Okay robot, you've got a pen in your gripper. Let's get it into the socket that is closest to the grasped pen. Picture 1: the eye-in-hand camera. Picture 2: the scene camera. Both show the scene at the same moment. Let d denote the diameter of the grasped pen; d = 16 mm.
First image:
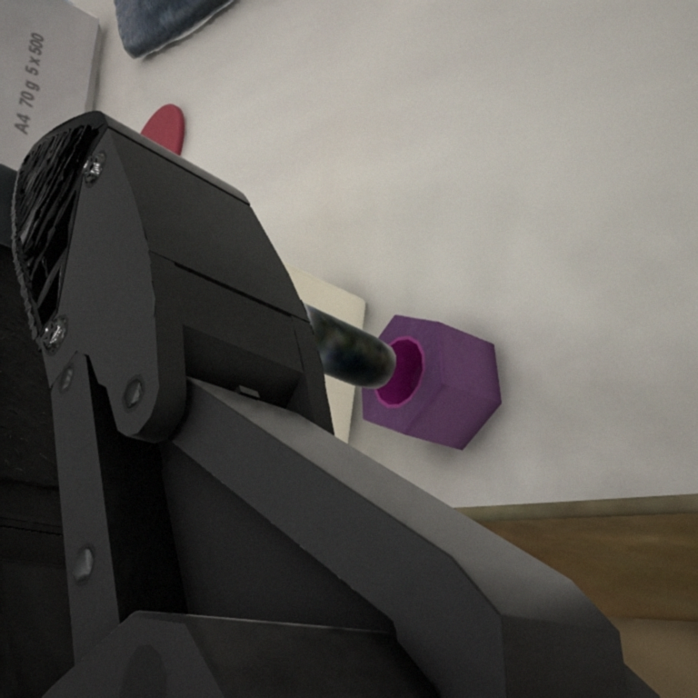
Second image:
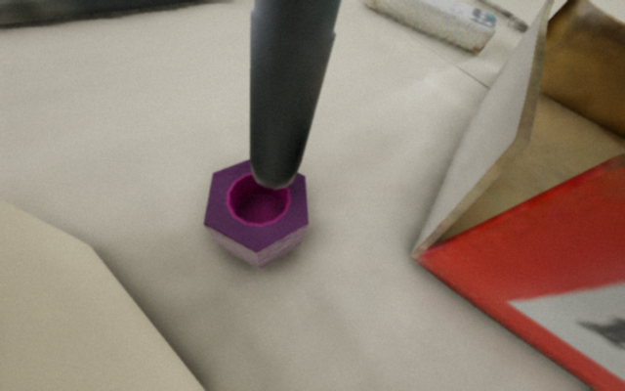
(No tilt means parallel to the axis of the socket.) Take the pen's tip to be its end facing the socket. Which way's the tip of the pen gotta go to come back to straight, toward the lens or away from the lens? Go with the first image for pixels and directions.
Toward
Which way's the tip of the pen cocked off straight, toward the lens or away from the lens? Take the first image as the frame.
Away
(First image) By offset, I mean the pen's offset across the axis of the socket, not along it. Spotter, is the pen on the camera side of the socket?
Yes
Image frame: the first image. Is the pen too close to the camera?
Yes.
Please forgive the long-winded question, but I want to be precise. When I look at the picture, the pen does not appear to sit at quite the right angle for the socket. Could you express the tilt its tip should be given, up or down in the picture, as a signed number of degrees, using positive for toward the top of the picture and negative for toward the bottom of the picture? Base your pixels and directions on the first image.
+3°
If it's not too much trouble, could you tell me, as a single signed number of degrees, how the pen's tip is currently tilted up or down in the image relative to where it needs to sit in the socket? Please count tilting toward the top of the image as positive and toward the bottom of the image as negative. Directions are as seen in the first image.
-3°
